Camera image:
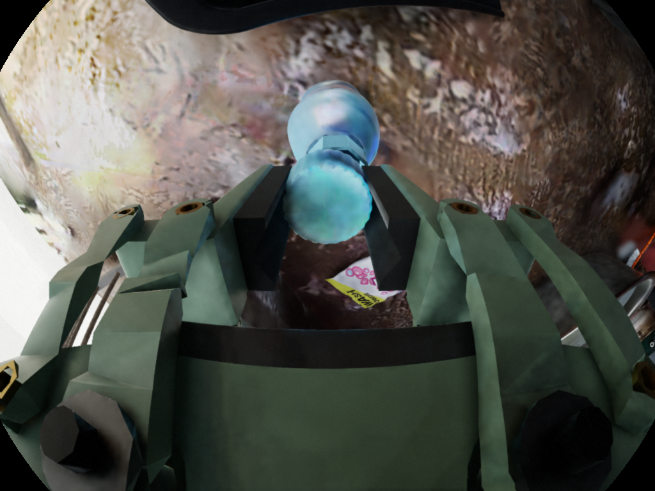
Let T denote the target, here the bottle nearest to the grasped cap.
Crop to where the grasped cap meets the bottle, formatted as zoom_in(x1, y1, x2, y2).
zoom_in(240, 100, 410, 270)
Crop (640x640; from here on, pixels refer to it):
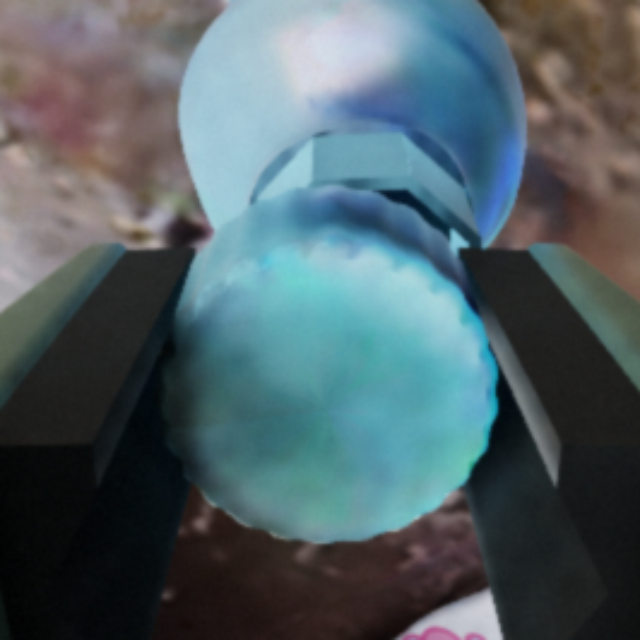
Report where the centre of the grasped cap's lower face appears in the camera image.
[327, 325]
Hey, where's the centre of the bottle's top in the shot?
[367, 285]
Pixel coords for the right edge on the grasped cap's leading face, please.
[476, 319]
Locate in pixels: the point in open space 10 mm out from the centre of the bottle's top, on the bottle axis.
[371, 328]
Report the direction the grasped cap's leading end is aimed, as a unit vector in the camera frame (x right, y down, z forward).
[0.00, -0.59, 0.81]
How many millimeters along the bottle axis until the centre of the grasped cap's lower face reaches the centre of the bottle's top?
4 mm
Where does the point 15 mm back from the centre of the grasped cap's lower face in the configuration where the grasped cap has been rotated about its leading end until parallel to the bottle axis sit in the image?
[328, 400]
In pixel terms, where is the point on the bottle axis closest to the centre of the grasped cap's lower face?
[368, 299]
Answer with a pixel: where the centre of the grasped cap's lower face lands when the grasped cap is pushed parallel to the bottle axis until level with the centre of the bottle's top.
[327, 310]
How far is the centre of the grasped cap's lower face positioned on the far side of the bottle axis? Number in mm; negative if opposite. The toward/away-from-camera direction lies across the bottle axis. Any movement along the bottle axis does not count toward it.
3
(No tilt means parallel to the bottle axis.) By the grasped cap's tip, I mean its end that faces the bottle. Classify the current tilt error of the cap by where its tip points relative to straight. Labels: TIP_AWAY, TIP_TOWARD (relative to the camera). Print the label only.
TIP_AWAY
